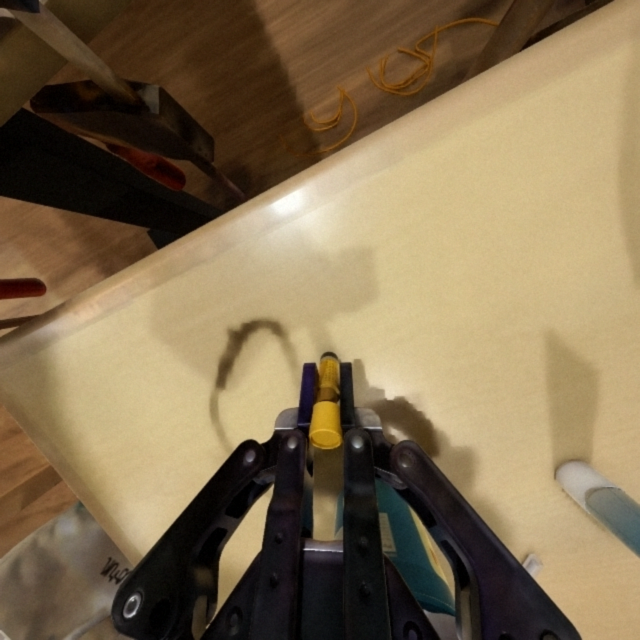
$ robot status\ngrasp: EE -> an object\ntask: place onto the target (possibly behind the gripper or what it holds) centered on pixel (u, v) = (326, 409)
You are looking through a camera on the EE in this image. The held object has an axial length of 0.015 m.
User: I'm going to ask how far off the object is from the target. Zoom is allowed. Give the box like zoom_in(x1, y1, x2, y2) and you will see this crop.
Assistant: zoom_in(290, 370, 390, 470)
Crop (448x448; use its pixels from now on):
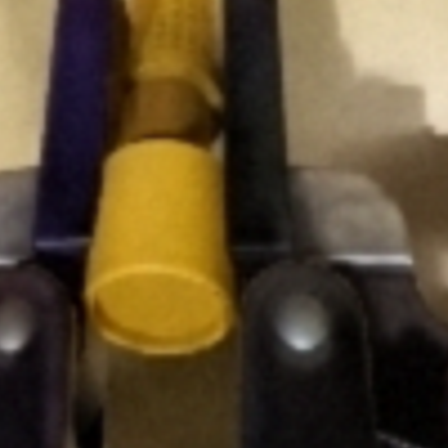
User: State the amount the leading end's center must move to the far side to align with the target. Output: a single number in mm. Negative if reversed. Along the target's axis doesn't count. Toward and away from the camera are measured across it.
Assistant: 1.7
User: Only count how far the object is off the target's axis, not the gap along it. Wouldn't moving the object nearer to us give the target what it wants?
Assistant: No
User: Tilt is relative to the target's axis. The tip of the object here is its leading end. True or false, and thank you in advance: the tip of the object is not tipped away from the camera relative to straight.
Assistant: True
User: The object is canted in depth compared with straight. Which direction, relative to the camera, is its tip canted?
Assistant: Toward the camera
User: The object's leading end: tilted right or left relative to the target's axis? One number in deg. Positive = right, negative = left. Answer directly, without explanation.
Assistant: 0
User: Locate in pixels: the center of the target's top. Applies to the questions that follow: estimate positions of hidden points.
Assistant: (164, 176)
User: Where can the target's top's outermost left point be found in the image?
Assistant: (114, 172)
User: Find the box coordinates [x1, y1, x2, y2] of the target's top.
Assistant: [115, 131, 213, 218]
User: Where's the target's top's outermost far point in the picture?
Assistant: (161, 219)
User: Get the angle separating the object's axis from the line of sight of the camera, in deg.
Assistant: 53 degrees
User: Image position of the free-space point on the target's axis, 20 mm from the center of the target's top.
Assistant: (157, 301)
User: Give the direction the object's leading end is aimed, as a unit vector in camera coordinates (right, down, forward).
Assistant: [0.07, -0.52, 0.85]
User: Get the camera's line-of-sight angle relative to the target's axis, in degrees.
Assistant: 35 degrees
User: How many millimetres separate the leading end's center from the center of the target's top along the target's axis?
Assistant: 3.5 mm
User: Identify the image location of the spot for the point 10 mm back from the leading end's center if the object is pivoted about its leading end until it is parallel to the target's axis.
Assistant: (162, 241)
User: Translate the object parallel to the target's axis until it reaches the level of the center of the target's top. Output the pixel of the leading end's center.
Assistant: (166, 163)
